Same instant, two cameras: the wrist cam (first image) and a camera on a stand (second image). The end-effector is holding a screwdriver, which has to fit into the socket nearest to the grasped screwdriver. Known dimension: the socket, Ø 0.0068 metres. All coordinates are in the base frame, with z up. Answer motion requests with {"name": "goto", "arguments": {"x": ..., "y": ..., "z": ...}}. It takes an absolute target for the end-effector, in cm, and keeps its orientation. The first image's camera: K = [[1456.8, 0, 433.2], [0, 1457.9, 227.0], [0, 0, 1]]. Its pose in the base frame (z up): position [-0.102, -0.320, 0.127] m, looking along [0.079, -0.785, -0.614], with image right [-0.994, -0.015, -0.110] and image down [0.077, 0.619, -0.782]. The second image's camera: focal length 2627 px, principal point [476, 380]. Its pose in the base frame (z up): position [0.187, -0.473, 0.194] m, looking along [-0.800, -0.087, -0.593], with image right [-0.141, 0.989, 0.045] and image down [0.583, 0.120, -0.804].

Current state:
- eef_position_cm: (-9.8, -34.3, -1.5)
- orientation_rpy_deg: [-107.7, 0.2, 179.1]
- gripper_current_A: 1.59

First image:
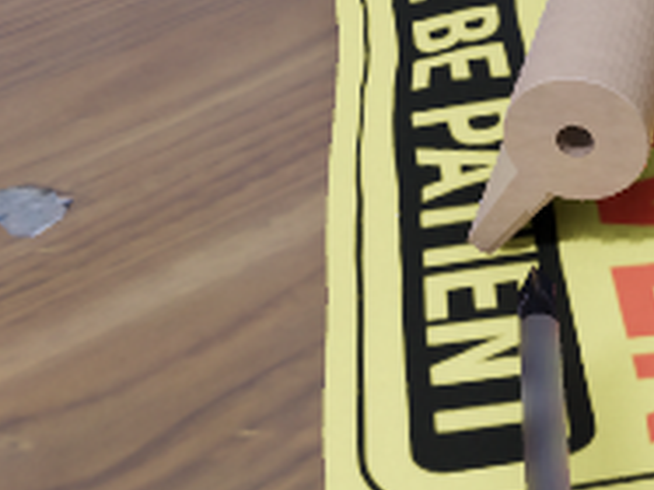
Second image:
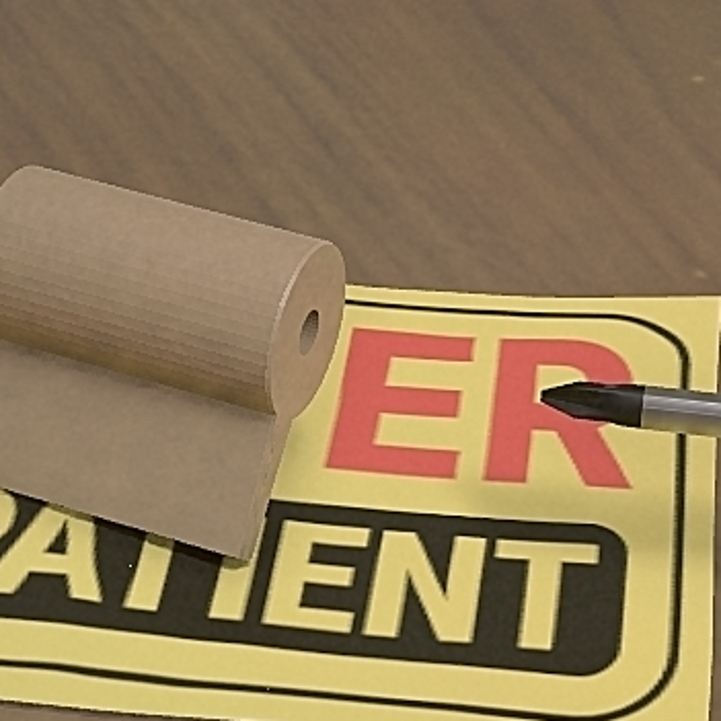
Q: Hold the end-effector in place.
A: {"name": "goto", "arguments": {"x": -9.8, "y": -34.3, "z": -1.5}}
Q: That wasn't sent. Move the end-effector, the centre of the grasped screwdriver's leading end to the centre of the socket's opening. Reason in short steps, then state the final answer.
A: Now at (-9.8, -34.3, -1.5)
Move by (-0.8, -3.4, 0.0)
x: -9.8 - 0.8 = -10.6
y: -34.3 - 3.4 = -37.7
z: -1.5 + 0.0 = -1.5
=> {"name": "goto", "arguments": {"x": -10.6, "y": -37.7, "z": -1.5}}
